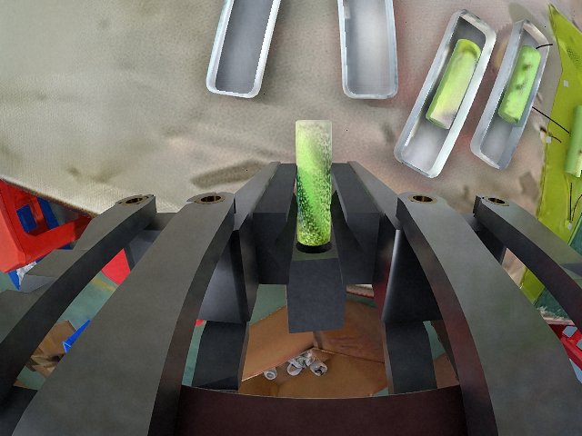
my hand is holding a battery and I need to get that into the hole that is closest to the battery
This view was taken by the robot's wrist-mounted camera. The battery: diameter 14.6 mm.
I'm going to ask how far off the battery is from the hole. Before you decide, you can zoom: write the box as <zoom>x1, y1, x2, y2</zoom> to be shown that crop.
<zoom>200, 100, 410, 310</zoom>
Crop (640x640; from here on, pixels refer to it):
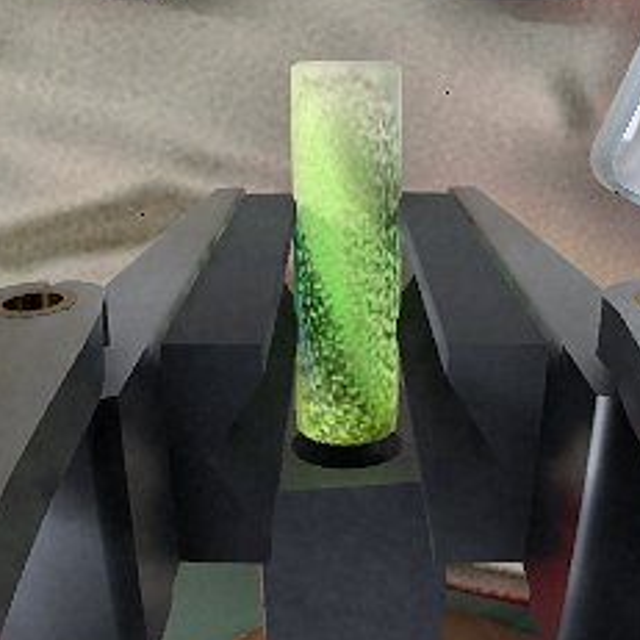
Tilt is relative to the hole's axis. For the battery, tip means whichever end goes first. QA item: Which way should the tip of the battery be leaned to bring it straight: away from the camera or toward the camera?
The tip should be leaned 2.6° away from the camera.
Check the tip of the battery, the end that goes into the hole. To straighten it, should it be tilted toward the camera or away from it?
Away from it
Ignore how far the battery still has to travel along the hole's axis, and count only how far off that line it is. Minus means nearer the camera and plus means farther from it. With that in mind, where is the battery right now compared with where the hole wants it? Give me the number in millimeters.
-2.7 mm
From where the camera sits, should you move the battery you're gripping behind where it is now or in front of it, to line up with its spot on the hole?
Behind
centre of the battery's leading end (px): (346,427)
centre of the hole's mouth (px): (347,443)
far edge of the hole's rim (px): (346,420)
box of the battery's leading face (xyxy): [296, 408, 396, 447]
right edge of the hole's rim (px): (403,442)
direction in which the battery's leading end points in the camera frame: [0.02, 0.95, 0.31]
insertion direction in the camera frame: [0.04, 0.94, 0.35]
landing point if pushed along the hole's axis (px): (346,451)
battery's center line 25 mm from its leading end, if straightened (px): (344,261)
